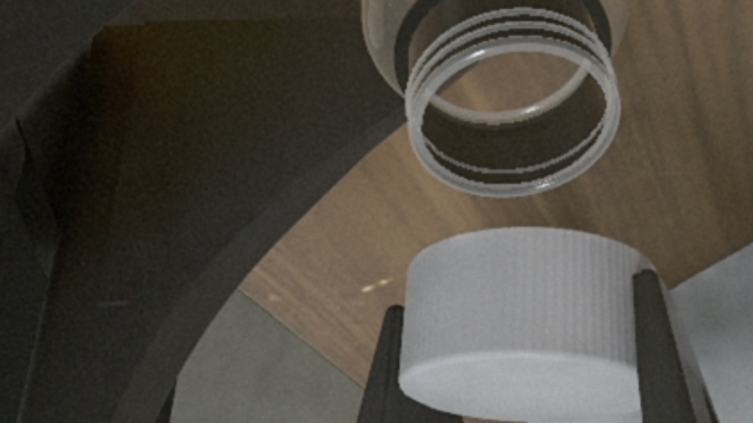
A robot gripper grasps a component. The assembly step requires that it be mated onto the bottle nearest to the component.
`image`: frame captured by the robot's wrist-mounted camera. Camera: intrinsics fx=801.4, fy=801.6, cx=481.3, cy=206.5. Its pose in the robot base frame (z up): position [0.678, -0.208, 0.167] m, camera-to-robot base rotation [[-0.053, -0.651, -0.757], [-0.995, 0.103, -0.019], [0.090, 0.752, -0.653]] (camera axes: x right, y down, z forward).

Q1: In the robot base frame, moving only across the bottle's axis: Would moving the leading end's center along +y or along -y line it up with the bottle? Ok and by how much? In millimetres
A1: -y, 1.0 mm
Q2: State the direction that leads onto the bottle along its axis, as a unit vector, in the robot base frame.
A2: [0.00, 0.00, -1.00]
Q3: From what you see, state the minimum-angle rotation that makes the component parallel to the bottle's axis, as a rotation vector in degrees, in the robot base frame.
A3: [8, 14, 0]
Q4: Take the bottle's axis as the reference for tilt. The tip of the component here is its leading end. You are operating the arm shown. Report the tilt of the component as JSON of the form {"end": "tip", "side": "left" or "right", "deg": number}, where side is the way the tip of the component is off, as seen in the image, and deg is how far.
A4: {"end": "tip", "side": "right", "deg": 9}
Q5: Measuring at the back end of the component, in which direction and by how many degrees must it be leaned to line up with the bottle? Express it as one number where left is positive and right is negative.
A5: -9°
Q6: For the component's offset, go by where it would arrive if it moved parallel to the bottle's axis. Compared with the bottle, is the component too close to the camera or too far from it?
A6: Too far
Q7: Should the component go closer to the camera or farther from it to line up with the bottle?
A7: Closer
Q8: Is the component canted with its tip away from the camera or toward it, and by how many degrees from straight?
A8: Tip toward the camera, 13°
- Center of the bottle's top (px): (515, 129)
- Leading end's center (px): (524, 274)
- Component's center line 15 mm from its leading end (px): (522, 372)
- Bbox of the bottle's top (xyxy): [408, 42, 621, 200]
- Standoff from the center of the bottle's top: 18.2 mm
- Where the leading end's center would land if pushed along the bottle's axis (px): (510, 185)
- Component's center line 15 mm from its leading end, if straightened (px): (538, 362)
